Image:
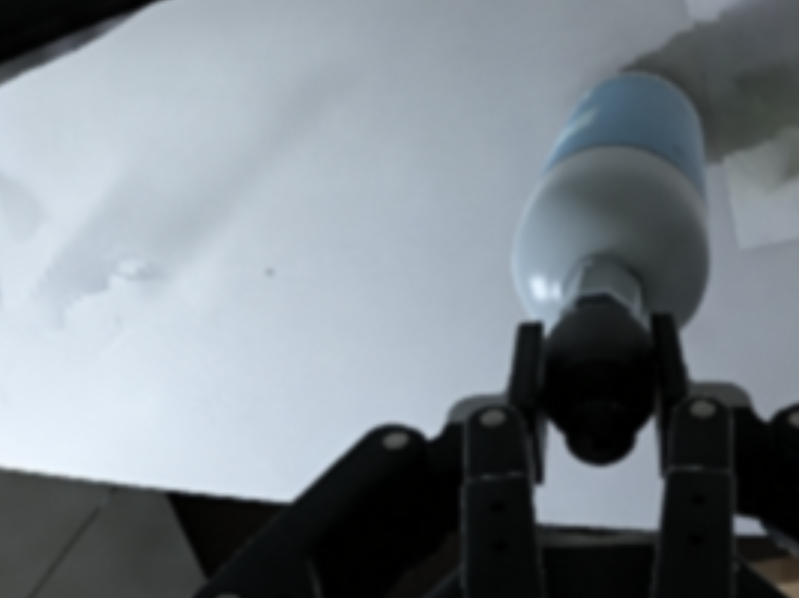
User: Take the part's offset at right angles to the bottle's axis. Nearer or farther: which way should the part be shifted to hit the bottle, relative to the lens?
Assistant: Farther

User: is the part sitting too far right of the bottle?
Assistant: yes

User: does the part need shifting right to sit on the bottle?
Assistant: no

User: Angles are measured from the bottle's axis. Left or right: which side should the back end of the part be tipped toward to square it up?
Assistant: Left

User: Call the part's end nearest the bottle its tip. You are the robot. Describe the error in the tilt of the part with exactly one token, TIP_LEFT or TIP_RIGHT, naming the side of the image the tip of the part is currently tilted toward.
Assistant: TIP_LEFT

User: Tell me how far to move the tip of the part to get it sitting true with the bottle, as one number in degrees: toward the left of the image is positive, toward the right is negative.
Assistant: -6°
